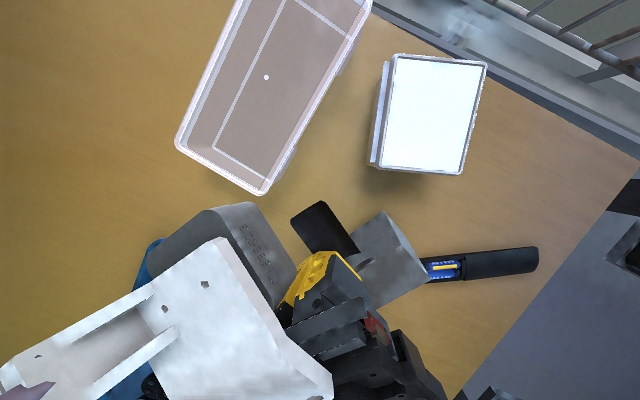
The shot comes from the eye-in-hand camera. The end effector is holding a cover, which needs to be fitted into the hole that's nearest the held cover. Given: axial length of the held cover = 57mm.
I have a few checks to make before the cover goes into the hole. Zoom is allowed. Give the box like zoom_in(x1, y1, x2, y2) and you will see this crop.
zoom_in(260, 190, 400, 330)
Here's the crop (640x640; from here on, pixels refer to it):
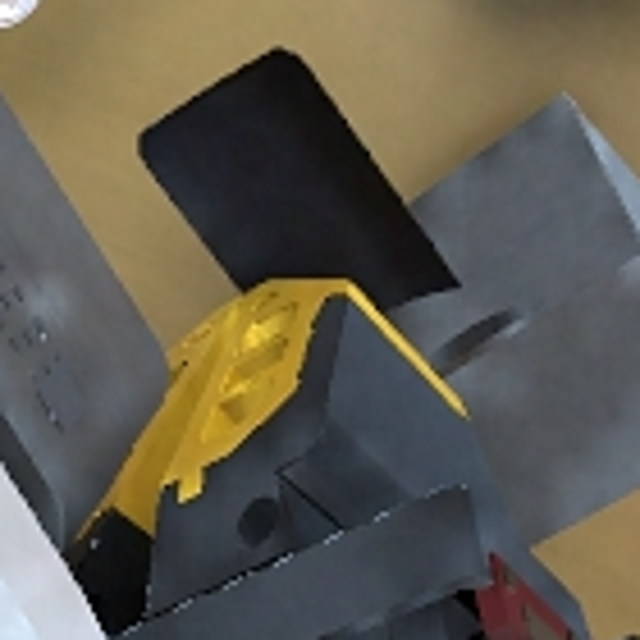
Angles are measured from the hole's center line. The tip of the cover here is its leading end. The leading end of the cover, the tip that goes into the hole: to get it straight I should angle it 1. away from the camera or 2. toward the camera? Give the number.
2
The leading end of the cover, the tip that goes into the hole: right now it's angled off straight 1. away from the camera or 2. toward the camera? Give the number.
1
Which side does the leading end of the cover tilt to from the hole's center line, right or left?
Left
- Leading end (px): (379, 321)
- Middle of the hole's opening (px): (460, 344)
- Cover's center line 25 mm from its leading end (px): (306, 222)
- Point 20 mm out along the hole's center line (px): (395, 273)
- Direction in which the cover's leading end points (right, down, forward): [0.57, 0.80, 0.18]
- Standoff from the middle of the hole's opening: 15.1 mm
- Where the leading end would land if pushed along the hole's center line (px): (429, 374)
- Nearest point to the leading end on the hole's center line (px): (411, 290)
